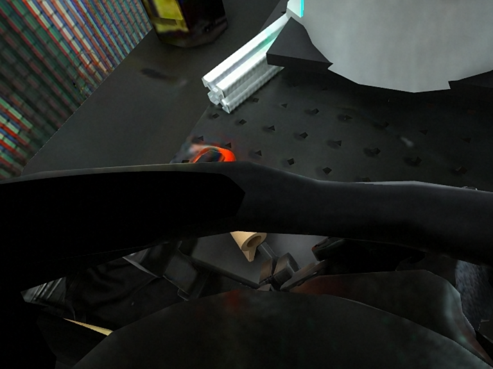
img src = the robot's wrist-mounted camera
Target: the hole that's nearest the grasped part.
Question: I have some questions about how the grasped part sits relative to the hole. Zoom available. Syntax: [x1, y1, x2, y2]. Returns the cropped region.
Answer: [220, 190, 320, 290]
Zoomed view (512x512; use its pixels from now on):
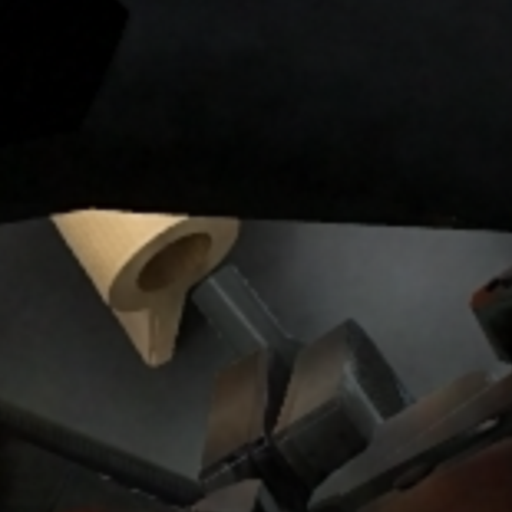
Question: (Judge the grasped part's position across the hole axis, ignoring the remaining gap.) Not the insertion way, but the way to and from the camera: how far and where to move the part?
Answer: 3.2 mm closer to the camera
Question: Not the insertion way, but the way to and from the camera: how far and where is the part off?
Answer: 3.2 mm too far from the camera
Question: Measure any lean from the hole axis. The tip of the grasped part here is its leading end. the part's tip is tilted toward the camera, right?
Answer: yes
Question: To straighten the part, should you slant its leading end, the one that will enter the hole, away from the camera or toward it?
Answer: away
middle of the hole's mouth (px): (174, 261)
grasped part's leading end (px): (211, 280)
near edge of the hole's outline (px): (164, 247)
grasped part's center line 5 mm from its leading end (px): (238, 316)
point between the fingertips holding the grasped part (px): (337, 410)
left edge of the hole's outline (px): (138, 288)
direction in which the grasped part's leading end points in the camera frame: [-0.59, -0.74, 0.33]
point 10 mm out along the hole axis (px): (223, 331)
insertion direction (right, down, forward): [-0.51, -0.67, 0.54]
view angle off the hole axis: 67°
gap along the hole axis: 3.1 mm
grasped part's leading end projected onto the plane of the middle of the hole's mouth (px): (197, 259)
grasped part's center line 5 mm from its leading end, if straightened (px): (236, 314)
